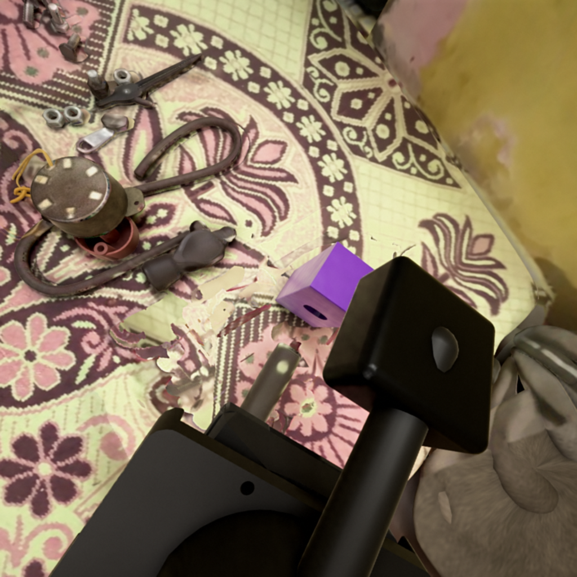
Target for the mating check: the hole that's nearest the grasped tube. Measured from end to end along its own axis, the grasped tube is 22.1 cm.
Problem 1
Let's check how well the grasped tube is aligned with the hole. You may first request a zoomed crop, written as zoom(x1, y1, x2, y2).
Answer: zoom(190, 270, 400, 480)
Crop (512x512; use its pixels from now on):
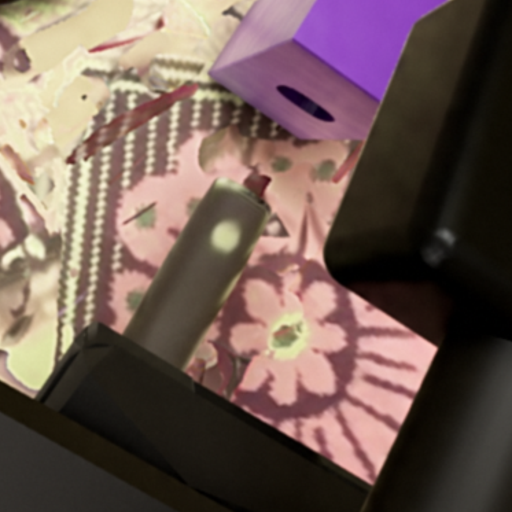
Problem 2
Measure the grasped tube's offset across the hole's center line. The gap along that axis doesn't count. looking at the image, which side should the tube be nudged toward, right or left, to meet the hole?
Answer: right
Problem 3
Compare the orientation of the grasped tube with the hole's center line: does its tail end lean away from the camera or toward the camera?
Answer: Toward
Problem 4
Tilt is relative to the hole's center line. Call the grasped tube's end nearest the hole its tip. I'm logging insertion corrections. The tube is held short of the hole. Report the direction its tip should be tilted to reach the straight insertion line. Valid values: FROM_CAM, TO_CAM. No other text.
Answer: TO_CAM
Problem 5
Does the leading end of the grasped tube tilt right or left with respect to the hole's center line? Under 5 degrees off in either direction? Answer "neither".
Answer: neither
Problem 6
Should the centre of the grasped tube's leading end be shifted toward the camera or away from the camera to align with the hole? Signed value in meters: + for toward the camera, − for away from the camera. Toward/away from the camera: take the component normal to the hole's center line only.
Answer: -0.0094
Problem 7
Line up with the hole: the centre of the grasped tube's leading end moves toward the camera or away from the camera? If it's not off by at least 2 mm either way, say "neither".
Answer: Away
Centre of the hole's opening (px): (305, 103)
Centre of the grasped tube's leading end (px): (245, 191)
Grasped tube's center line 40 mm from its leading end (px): (170, 322)
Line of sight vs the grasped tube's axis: 81.0 degrees
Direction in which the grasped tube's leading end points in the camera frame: [0.50, -0.80, 0.33]
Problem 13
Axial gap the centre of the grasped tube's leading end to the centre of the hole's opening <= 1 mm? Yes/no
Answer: No
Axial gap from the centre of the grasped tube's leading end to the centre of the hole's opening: 0.0333 m
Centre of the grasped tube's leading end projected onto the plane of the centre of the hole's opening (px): (304, 94)
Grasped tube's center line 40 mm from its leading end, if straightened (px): (167, 319)
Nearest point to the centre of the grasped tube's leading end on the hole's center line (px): (248, 196)
